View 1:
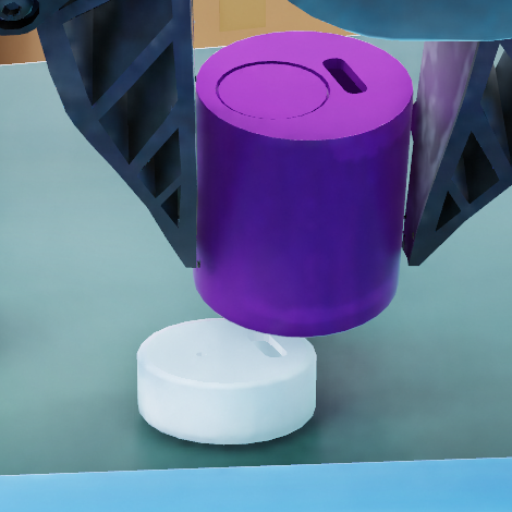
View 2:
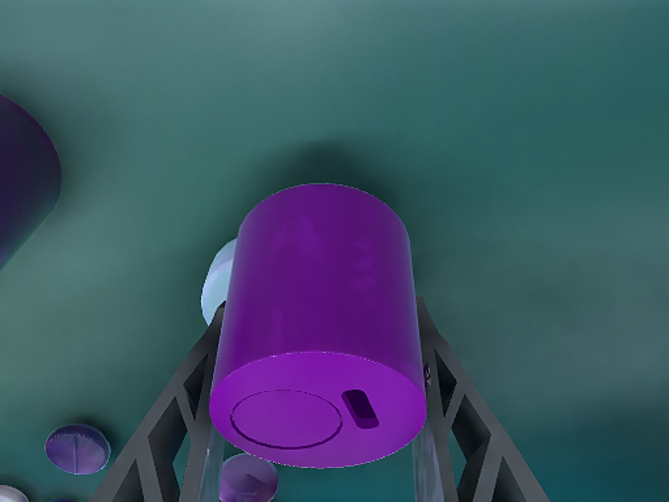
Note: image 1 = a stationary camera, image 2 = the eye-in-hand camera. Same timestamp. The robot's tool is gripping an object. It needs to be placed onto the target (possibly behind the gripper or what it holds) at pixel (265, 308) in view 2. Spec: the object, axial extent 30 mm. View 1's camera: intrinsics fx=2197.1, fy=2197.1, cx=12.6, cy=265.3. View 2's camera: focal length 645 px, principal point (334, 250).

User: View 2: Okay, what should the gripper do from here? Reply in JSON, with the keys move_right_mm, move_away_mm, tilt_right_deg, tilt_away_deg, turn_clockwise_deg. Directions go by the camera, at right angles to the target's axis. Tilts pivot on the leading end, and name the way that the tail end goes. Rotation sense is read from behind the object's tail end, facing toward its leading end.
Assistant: {"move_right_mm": -8.3, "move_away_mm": 15.8, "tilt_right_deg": -2, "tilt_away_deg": -14, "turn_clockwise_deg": 0}
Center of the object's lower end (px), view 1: (295, 277)
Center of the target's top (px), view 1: (225, 350)
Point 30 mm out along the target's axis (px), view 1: (225, 127)
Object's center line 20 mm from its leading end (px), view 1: (300, 150)
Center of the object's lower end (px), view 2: (323, 249)
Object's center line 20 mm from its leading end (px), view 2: (320, 352)
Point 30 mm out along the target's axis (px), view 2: (242, 437)
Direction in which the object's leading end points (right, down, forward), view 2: [0.01, -0.70, 0.71]
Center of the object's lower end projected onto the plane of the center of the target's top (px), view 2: (323, 237)
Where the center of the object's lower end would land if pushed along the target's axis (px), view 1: (294, 305)
